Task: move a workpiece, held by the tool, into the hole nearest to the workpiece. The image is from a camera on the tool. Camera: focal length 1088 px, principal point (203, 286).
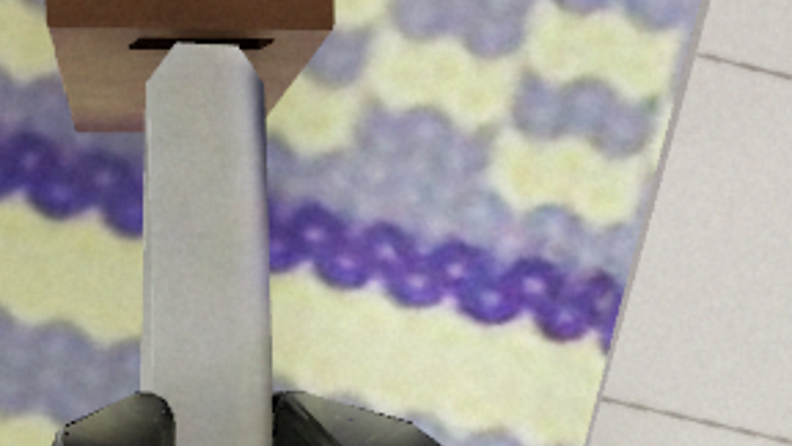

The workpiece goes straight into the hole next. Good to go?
Not yet. Roll the workpiece 5 deg counterclockwise, as seen from its tail end. Then slide it straight in.
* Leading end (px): (204, 45)
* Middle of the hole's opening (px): (200, 44)
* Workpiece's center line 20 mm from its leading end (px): (206, 261)
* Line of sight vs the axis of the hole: 76 deg
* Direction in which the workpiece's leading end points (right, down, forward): [-0.01, -1.00, 0.02]
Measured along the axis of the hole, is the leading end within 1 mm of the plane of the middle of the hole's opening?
Yes
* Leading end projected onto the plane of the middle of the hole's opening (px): (204, 43)
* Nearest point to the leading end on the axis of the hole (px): (200, 46)
